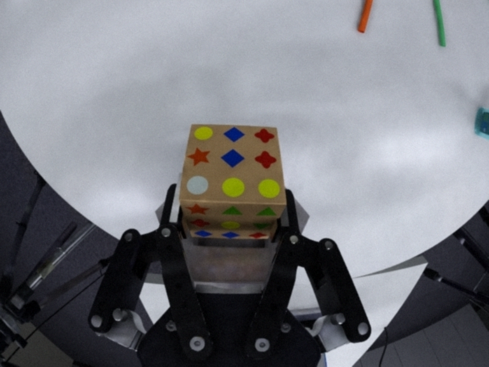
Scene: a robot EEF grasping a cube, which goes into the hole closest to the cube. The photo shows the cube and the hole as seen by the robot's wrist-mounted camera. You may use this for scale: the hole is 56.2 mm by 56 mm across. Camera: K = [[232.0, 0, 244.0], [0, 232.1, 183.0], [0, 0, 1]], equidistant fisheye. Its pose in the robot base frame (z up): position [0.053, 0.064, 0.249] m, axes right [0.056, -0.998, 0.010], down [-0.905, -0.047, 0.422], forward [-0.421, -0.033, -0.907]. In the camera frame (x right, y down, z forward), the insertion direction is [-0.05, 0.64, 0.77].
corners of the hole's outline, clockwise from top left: [200, 185], [265, 187], [269, 248], [192, 245]

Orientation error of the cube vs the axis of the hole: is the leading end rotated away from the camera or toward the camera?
away

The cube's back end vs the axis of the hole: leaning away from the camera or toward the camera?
toward

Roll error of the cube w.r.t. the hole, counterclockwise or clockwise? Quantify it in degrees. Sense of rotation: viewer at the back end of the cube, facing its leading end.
counterclockwise, 0.9 deg

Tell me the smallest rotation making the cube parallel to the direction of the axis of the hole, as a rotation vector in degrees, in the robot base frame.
[0, 8, 1]
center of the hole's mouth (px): [232, 214]

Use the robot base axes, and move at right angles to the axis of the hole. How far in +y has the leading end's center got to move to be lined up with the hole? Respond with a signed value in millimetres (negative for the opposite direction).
0
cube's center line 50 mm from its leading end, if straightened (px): [231, 154]
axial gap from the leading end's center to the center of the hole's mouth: 13 mm
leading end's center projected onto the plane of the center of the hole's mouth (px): [231, 213]
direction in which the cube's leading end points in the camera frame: [-0.05, 0.53, 0.85]
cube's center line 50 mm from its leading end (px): [232, 163]
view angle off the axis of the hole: 32.1 deg

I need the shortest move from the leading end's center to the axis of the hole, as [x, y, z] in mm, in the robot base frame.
[-0.3, -0.4, 0.6]
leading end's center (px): [231, 204]
